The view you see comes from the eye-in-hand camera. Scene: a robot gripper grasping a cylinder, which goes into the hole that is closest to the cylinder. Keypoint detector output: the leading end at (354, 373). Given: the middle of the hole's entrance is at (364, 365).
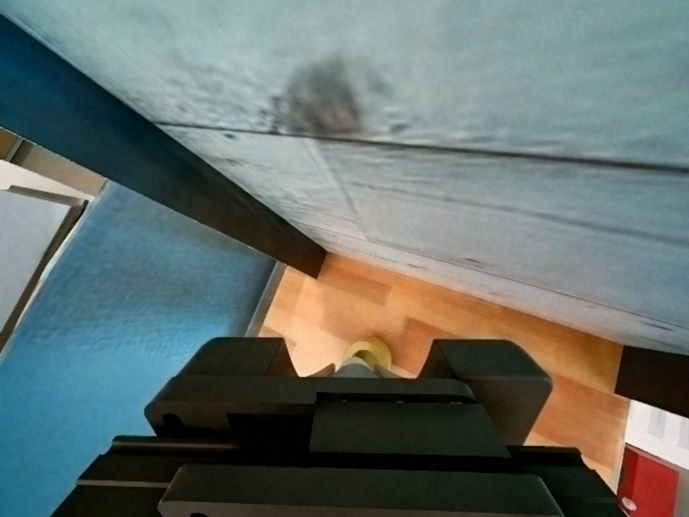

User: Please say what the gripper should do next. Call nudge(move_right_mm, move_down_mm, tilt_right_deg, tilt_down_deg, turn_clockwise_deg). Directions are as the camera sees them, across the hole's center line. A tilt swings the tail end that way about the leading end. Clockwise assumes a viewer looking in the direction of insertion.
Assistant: nudge(3.2, -0.2, -15, 9, 0)
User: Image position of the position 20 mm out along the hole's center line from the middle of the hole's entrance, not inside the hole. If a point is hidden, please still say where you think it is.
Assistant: (360, 370)
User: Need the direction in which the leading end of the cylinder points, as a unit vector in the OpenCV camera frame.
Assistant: [0.04, 0.39, 0.92]
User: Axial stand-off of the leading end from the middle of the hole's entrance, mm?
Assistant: Hard to tell at this size: roughly 8 to 34 mm. A closer look would help.
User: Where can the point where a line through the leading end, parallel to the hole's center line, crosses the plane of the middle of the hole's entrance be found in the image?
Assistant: (361, 365)
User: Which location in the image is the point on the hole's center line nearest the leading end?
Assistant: (357, 374)
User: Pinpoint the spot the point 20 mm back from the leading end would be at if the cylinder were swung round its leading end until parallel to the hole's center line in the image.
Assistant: (348, 380)
